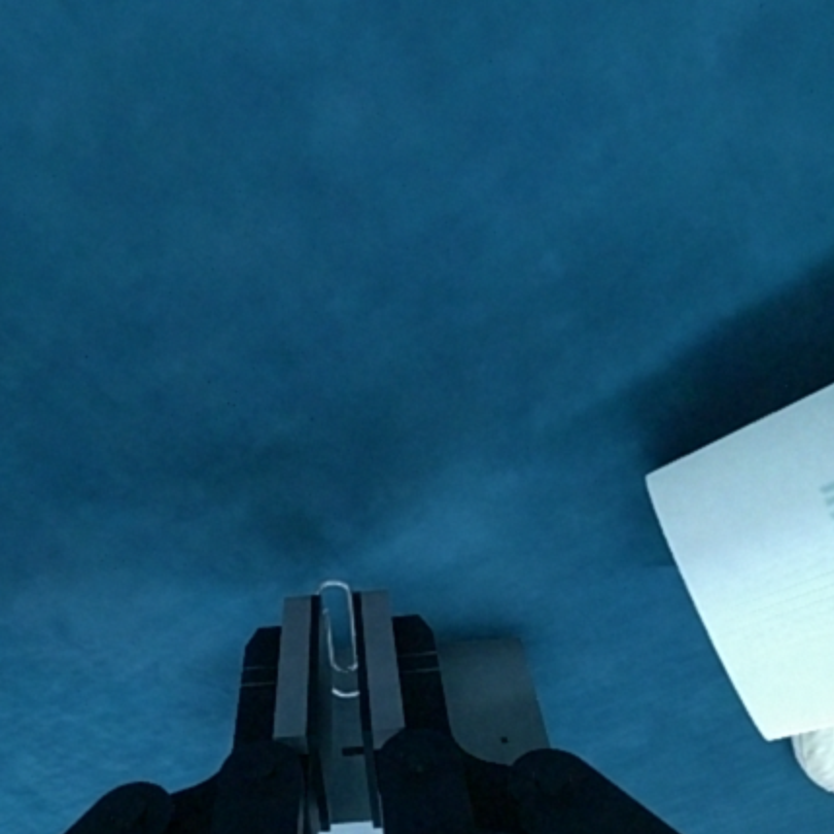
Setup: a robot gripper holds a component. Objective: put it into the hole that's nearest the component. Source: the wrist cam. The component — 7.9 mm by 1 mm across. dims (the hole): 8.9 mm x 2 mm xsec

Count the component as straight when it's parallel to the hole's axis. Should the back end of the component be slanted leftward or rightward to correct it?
It should be slanted rightward.
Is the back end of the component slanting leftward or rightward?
It slants leftward.
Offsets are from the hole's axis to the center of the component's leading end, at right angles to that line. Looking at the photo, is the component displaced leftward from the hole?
Yes
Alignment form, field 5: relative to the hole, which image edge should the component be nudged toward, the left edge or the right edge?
Right edge
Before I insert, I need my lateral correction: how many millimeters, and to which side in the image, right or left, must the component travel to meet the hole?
3.4 mm, right
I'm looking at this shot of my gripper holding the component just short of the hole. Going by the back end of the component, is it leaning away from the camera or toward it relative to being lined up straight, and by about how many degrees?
Away from the camera, 13°
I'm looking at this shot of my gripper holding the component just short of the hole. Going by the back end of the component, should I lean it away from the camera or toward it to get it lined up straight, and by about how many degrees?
Toward the camera, 13°
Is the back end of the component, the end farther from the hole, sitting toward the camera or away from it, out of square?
Away from it
